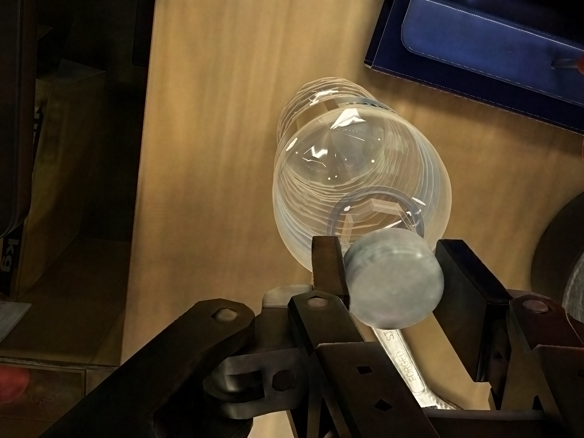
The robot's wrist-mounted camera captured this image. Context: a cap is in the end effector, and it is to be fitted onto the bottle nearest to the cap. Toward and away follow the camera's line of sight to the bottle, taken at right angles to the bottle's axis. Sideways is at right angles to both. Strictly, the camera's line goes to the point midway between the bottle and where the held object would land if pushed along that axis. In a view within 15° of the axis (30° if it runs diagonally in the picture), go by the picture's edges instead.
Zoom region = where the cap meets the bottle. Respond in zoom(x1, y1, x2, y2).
zoom(280, 160, 490, 370)
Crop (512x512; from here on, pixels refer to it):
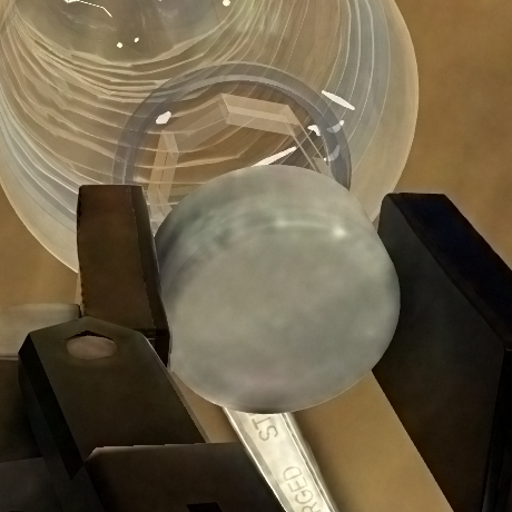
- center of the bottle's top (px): (243,200)
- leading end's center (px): (261,266)
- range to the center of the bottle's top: 17.4 cm
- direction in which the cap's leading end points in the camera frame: [-0.03, -0.49, 0.87]
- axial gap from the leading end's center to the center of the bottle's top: 0.89 cm
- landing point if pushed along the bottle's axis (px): (250,236)
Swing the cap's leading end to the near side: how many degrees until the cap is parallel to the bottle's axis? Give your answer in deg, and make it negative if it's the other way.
-11
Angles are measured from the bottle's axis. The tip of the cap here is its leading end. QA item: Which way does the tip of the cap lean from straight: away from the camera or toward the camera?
The tip leans 11° toward the camera.
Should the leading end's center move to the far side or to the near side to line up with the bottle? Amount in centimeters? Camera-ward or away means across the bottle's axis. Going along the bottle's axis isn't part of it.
0.47 cm to the near side
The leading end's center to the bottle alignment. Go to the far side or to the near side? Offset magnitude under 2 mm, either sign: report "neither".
near side
